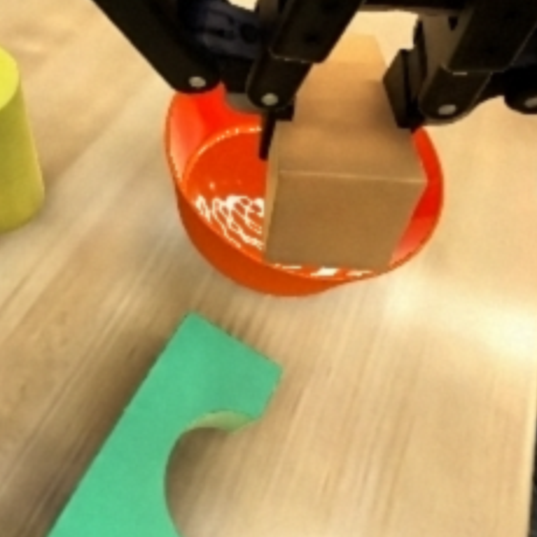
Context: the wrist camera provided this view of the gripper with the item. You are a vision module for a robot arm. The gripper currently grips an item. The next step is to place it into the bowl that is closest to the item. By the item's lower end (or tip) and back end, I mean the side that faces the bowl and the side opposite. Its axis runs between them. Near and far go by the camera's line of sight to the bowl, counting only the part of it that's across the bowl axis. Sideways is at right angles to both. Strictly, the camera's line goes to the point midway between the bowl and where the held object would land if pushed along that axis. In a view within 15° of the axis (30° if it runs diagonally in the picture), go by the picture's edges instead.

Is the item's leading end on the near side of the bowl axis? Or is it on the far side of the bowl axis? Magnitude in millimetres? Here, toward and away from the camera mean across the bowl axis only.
near side, 27.4 mm
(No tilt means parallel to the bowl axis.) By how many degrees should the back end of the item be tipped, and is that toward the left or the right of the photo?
13°, toward the right.
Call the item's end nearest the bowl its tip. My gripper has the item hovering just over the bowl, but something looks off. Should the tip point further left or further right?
Further left.
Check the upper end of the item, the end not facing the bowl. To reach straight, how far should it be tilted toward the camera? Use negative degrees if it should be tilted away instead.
7°
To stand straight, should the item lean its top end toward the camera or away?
toward
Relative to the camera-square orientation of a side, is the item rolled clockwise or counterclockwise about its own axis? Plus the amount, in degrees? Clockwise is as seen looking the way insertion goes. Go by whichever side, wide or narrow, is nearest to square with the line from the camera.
counterclockwise, 14°
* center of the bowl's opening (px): (308, 144)
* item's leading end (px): (313, 182)
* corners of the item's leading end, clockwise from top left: (260, 116), (351, 121), (385, 273), (262, 265)
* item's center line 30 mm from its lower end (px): (330, 115)
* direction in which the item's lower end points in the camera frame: [-0.03, 0.71, 0.70]
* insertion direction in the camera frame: [-0.18, 0.54, 0.82]
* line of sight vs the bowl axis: 43°
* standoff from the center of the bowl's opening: 13.5 mm
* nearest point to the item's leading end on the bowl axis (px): (320, 124)
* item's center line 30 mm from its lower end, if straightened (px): (346, 130)
